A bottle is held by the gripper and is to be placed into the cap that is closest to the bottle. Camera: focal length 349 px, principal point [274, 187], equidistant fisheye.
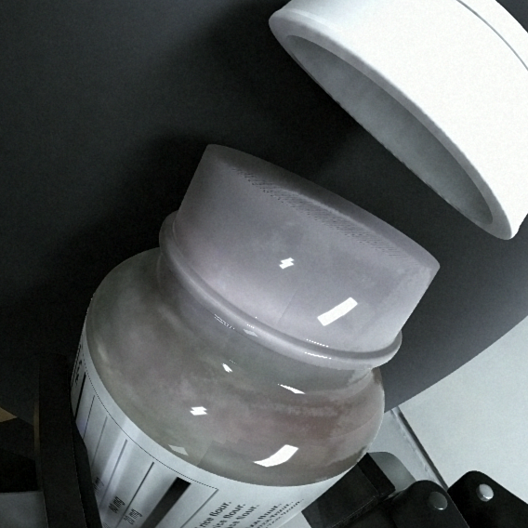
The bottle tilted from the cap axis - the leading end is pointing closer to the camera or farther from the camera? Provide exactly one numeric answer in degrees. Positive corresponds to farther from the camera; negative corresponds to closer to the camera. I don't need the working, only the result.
1
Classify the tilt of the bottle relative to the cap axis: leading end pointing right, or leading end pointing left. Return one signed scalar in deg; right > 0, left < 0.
-15
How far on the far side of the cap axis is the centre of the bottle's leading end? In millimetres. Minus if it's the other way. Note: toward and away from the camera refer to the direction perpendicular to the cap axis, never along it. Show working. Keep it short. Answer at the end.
Leading end at [326, 200], cap at [388, 130]
Gap along the axis ≈ 12.6 mm
Pushed straight in, it lands at [388, 132]
Its miss has a component of 1.6 px farther from the camera
Scale that way ≈ 1.01 px/mm
Offset = 1.6 / 1.01 = 1.6 mm
Final answer: 1.6
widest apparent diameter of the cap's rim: 279 px
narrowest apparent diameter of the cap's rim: 43 px
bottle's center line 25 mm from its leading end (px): [249, 340]
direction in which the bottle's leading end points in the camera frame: [0.44, -0.89, -0.15]
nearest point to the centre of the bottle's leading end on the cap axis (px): [324, 201]
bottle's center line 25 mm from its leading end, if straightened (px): [216, 314]
